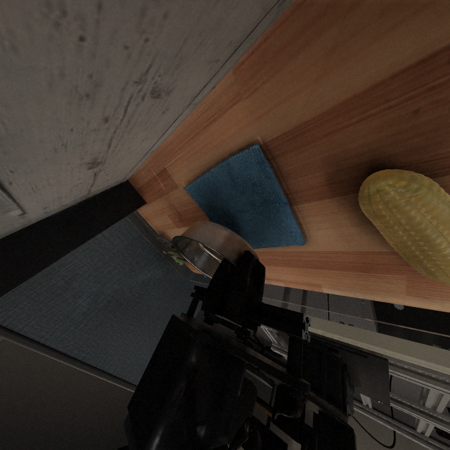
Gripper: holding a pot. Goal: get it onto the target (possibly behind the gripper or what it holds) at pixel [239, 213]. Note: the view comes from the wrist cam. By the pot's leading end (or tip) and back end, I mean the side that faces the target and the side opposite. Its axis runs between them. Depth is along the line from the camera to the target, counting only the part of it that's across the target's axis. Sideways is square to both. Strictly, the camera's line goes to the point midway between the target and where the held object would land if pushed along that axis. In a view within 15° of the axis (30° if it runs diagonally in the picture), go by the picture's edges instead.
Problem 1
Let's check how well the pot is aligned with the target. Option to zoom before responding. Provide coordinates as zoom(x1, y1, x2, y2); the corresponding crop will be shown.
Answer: zoom(120, 70, 350, 300)
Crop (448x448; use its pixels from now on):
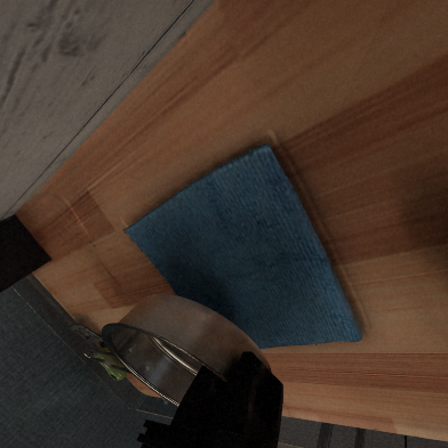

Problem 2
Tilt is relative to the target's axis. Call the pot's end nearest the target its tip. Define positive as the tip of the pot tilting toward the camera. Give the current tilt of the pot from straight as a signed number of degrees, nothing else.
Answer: 8

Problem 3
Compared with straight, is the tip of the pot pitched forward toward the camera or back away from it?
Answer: The tip is pitched forward toward the camera.

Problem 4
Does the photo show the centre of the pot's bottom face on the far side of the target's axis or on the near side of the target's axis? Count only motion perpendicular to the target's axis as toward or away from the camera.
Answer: far side

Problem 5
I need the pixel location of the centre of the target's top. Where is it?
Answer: [232, 280]

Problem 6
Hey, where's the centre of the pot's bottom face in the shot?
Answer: [202, 344]

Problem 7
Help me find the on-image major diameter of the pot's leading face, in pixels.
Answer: 148 px

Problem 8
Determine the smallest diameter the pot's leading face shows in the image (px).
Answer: 62 px

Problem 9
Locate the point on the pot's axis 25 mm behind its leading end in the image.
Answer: [180, 379]

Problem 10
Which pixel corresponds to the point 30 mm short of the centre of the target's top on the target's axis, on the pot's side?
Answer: [209, 313]

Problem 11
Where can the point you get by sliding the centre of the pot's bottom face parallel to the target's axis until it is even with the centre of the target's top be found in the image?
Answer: [222, 314]
